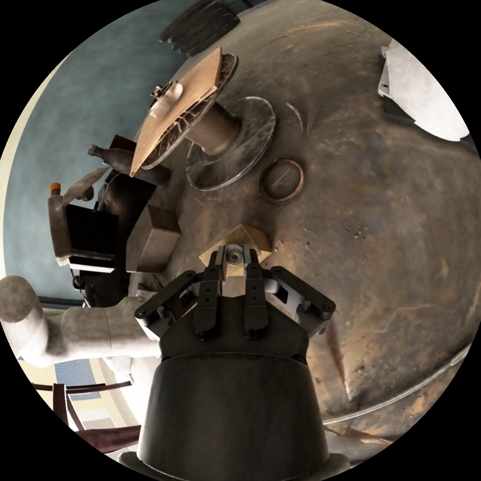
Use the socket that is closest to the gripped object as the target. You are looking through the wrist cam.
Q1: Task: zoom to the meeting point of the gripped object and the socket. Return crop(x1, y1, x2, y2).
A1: crop(180, 210, 280, 310)
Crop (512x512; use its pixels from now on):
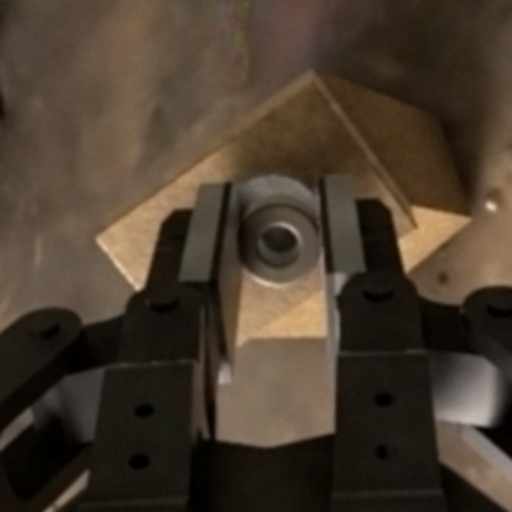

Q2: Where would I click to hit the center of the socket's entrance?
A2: (273, 225)

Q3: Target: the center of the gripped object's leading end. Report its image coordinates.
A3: (280, 233)

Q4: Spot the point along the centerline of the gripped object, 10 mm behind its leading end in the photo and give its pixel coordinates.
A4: (278, 245)

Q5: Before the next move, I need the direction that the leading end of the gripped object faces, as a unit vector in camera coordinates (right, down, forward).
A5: [0.00, -0.13, 0.99]

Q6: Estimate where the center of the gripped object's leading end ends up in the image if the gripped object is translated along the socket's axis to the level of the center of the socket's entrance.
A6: (280, 226)

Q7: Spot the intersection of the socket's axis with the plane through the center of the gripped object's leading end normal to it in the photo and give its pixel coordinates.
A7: (272, 232)

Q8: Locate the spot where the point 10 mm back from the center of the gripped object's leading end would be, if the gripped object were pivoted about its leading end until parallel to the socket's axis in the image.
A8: (279, 251)

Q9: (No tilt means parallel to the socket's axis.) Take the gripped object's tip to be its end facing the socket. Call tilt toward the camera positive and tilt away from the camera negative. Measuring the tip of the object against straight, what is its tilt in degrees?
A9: -7°

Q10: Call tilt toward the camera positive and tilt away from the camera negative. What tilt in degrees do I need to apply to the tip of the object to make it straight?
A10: +7°

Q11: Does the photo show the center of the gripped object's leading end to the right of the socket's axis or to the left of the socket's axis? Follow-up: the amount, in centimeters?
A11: Right, 0.16 cm

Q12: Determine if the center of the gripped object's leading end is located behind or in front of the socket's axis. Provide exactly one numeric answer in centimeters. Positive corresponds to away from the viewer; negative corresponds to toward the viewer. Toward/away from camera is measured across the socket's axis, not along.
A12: 0.02

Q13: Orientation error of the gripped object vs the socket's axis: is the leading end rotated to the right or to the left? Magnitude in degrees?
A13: Right, 1°
